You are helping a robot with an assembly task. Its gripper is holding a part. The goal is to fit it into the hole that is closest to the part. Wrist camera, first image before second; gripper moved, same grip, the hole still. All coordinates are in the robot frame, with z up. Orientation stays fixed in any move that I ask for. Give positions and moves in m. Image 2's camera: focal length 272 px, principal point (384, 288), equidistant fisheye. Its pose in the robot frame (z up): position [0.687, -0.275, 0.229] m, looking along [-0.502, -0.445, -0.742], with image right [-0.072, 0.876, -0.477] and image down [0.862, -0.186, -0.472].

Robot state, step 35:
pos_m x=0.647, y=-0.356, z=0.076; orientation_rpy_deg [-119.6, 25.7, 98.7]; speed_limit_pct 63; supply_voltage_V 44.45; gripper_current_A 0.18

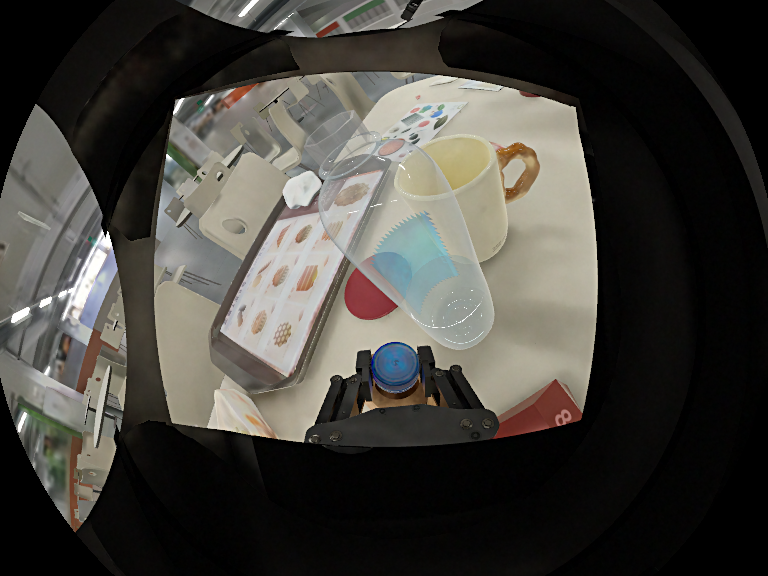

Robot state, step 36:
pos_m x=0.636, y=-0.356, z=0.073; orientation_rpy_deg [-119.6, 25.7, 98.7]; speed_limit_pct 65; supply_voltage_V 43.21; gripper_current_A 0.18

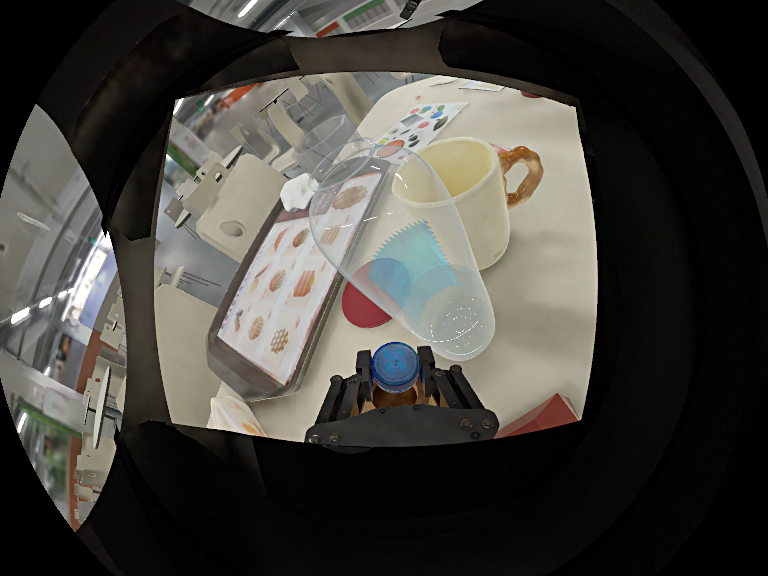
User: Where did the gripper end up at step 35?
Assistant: x=0.647, y=-0.356, z=0.076
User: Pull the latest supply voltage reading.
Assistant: 43.21 V
